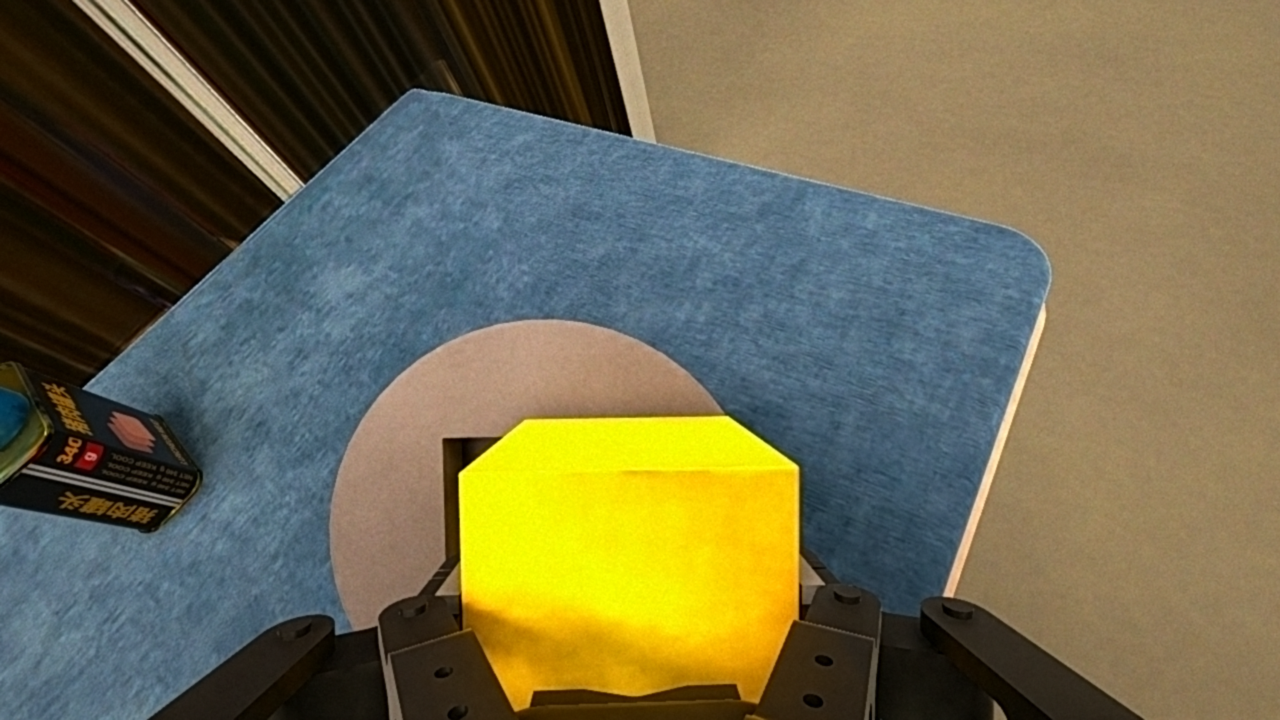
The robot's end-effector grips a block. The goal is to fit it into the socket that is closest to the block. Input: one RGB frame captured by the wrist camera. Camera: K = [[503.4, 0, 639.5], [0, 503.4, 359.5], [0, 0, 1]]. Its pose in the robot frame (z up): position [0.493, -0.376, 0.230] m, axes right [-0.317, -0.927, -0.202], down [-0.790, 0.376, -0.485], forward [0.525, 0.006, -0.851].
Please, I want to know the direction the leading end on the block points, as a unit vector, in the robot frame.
[0.56, 0.02, -0.83]
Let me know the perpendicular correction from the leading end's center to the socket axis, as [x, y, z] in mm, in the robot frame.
[3.6, 29.3, 2.3]
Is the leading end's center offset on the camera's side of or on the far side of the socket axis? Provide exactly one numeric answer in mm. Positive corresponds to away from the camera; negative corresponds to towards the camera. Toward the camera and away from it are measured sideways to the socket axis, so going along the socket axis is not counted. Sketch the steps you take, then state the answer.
Leading end at (628, 518), socket at (546, 536)
Gap along the axis ≈ 2.2 mm
Pushed straight in, it lands at (628, 516)
Its miss has a component of 40.9 px towards the camera
Scale that way ≈ 2.85 px/mm
Offset = 40.9 / 2.85 = 14.4 mm
Final answer: -14.4
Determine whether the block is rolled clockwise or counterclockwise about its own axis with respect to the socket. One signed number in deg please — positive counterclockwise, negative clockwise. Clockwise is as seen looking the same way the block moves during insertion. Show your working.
Across its leading end, its midline runs from (526, 520) to (729, 516)
Matched to the socket, that would run from (526, 521) to (729, 515)
So it's rolled about 0°
Final answer: 0
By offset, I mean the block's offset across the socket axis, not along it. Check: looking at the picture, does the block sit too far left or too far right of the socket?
Too far right
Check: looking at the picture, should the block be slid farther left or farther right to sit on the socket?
Farther left
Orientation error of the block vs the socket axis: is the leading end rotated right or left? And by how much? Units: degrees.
Left, 2°
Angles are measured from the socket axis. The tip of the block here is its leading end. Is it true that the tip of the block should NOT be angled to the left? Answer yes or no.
yes
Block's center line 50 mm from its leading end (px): (631, 590)
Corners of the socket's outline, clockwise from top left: (442, 437), (645, 434), (648, 633), (447, 637)
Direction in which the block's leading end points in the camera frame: [-0.03, -0.04, 1.00]
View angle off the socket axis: 23°
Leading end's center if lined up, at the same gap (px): (544, 538)
